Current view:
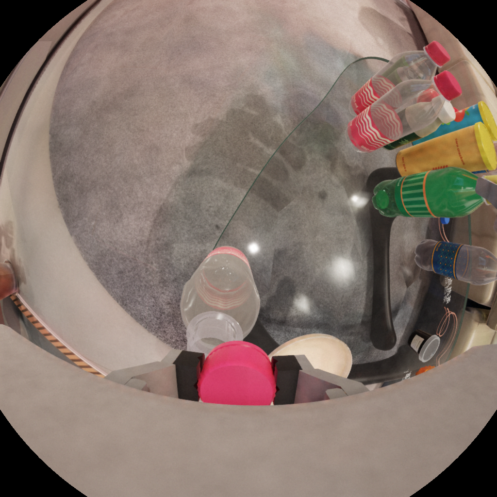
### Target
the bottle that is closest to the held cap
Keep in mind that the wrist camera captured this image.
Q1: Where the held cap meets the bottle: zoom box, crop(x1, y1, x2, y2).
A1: crop(160, 310, 330, 480)
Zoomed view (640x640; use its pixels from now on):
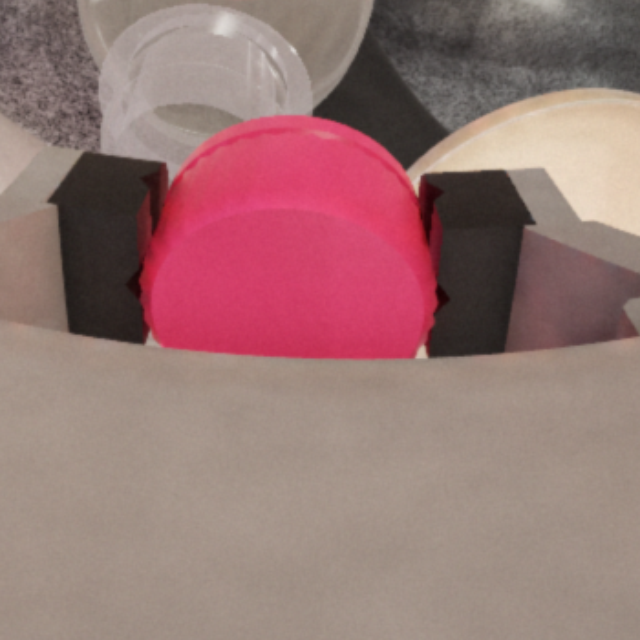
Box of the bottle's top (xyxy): [99, 90, 289, 237]
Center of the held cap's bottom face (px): (292, 227)
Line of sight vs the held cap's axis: 31°
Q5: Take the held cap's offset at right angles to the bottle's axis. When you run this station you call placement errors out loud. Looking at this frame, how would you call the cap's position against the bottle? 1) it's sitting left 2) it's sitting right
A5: 2
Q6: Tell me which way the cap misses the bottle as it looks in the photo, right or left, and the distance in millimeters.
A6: Right, 12.9 millimeters
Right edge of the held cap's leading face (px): (419, 234)
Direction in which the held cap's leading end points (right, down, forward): [-0.02, 0.07, 1.00]
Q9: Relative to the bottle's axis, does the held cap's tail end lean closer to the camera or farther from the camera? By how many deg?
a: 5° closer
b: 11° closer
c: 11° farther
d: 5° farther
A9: b
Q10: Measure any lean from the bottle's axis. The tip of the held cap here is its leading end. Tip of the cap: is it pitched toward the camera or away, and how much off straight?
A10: Away, 11°
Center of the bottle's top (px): (193, 169)
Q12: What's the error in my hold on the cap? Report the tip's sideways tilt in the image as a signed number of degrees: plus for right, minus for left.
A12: 4°
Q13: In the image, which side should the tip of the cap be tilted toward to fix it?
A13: Left
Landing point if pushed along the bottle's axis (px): (290, 175)
